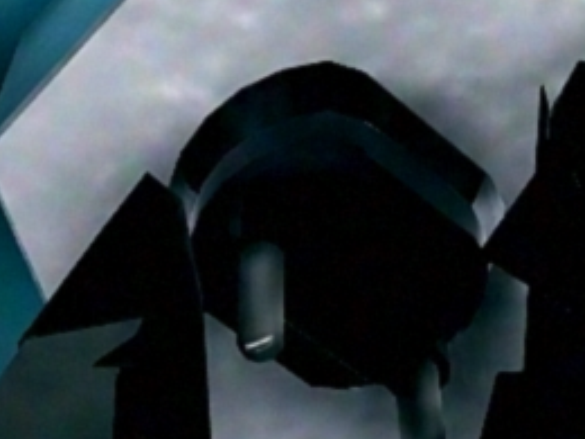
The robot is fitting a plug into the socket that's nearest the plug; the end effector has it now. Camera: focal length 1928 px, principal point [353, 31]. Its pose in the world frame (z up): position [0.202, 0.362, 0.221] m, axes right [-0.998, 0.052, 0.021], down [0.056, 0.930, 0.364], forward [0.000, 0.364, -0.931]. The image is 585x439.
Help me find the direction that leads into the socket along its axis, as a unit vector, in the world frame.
[0.00, 0.00, -1.00]
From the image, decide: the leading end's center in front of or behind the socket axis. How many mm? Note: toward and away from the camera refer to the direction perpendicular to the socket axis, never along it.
0 mm
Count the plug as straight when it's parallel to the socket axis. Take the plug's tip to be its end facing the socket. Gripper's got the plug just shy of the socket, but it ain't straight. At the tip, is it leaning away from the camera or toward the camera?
Toward
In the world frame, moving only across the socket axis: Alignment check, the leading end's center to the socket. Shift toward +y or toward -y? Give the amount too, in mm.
0 mm
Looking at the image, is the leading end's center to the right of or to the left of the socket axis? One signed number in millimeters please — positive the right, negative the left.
0
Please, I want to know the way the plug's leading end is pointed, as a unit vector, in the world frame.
[0.01, -0.09, -1.00]
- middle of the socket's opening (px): [334, 218]
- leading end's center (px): [336, 234]
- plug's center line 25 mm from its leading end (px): [343, 390]
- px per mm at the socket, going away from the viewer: 9.0
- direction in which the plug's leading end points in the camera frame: [-0.03, -0.45, 0.89]
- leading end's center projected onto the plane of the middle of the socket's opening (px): [336, 219]
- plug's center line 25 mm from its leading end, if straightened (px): [340, 368]
